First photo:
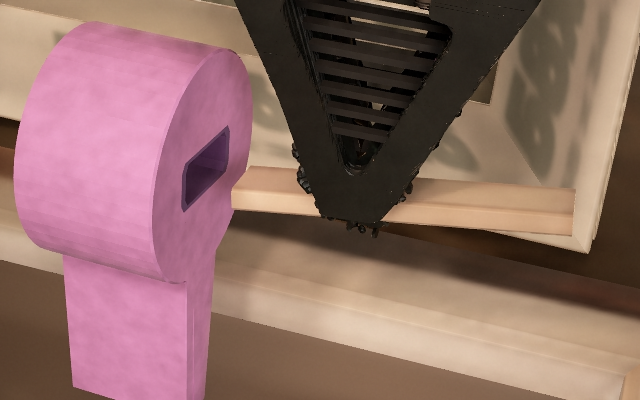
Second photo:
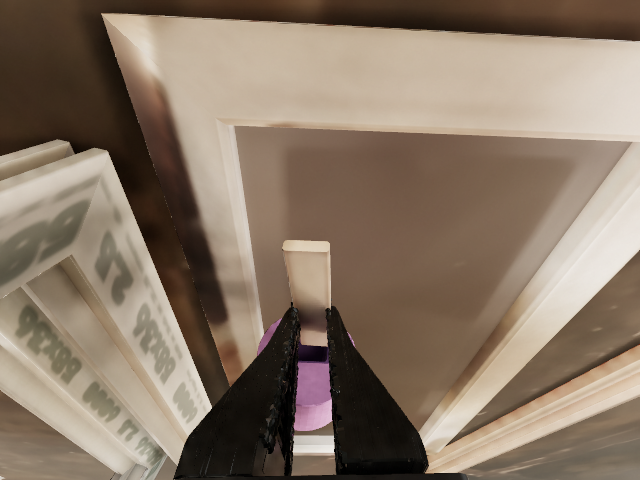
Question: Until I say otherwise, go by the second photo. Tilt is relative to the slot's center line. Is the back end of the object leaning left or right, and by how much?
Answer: Left, 7°
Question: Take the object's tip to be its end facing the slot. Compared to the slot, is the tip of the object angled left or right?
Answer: Right.
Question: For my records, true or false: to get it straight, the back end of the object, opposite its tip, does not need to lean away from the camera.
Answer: False
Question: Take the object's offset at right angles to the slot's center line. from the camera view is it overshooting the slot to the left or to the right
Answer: to the right
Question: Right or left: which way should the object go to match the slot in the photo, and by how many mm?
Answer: Left, 4.2 mm
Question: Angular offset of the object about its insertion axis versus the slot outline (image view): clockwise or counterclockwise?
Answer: clockwise
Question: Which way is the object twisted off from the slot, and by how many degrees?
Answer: Clockwise, 5°
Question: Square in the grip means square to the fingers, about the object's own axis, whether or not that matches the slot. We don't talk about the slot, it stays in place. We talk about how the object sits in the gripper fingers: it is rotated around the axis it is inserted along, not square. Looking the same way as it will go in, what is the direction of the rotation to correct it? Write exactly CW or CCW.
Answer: CCW
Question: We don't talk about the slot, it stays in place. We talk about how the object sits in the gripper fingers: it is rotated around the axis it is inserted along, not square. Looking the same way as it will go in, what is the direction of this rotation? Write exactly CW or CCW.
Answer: CW
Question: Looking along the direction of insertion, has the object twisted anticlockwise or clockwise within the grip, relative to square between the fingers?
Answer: clockwise
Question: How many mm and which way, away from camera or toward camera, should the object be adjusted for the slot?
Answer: 0.9 mm toward the camera.
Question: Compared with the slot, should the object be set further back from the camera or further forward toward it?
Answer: Further forward
